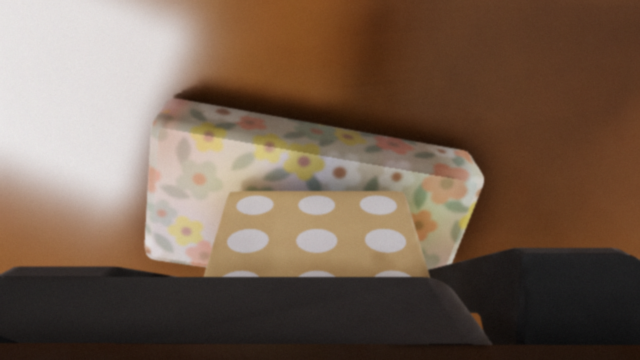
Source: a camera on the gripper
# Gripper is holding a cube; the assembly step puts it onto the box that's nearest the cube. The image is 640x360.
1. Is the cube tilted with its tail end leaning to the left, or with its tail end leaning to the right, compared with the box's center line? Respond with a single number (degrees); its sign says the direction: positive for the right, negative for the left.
-0.9
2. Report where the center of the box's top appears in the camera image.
(309, 220)
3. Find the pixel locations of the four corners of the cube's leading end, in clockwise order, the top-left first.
(228, 189), (404, 189), (392, 321), (240, 322)
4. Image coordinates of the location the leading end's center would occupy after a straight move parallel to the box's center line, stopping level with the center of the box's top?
(316, 252)
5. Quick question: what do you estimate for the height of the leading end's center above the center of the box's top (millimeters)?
4.7 mm
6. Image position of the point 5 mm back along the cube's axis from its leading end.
(316, 270)
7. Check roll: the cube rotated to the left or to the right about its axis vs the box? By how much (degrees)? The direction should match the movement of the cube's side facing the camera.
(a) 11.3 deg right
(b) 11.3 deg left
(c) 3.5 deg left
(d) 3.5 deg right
b
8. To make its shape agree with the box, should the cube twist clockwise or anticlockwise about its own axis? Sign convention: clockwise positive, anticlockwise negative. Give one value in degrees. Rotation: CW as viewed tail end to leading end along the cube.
+11.3
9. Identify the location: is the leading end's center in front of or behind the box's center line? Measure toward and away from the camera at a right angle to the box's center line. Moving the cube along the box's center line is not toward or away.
Behind
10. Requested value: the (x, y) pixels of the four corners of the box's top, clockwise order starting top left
(151, 118), (488, 177), (437, 303), (143, 260)
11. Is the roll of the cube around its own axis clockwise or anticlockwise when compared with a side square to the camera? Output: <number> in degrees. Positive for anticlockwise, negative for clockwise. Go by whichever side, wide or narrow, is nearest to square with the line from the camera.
-0.1
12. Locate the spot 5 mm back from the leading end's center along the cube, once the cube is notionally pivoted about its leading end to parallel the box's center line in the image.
(316, 270)
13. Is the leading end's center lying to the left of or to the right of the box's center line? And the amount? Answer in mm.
Right, 2.0 mm
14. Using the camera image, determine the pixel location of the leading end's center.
(316, 260)
